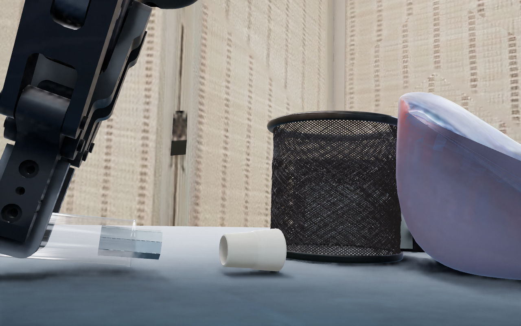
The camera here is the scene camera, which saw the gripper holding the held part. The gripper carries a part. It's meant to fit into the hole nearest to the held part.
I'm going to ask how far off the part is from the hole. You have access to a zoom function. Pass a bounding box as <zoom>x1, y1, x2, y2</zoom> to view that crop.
<zoom>40, 116, 250, 326</zoom>
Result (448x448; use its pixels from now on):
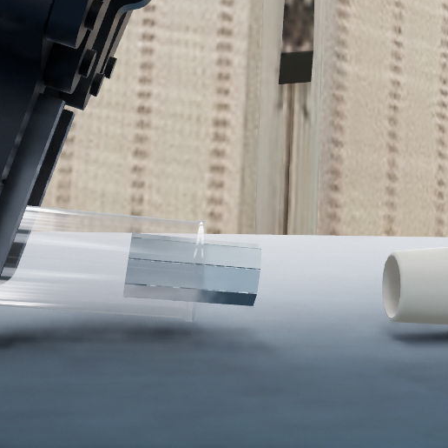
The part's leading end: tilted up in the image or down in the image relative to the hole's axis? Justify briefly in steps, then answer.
Leading end at (256, 274)
30 mm back along its center line: (96, 262)
If it were straight, that would be at (94, 275)
The difference has a component of 14.0 px up in the image
At about 5.41 px/mm, that's 14.0 / 5.41 = 2.6 mm
Its tail end leans asin(2.6 / 30) = 5° that way, so its leading end points down in the image
So: down
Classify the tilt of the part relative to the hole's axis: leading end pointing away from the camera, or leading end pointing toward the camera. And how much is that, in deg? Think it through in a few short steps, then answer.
If it were straight, the part would be seen about 80° from end-on
It's seen about 83° from end-on
Its tail end leans 83 - 80 = 3° away from the camera, so its leading end points toward the camera
So: toward, 3°
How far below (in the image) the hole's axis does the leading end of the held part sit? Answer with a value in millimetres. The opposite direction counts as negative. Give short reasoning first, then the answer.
Leading end at (256, 274), hole at (391, 286)
Gap along the axis ≈ 28.3 mm
Pushed straight in, it lands at (392, 274)
Its miss has a component of 12.2 px up in the image
Scale that way ≈ 4.86 px/mm
Offset = 12.2 / 4.86 = 2.5 mm
So: -2.5
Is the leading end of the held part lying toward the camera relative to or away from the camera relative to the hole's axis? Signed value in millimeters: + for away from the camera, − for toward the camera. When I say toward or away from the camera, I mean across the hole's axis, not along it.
-0.9
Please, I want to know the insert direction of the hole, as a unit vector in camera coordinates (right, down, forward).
[0.93, 0.06, 0.37]
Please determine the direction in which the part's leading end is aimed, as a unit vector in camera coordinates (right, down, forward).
[0.94, 0.14, 0.30]
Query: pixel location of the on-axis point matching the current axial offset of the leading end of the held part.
(255, 287)
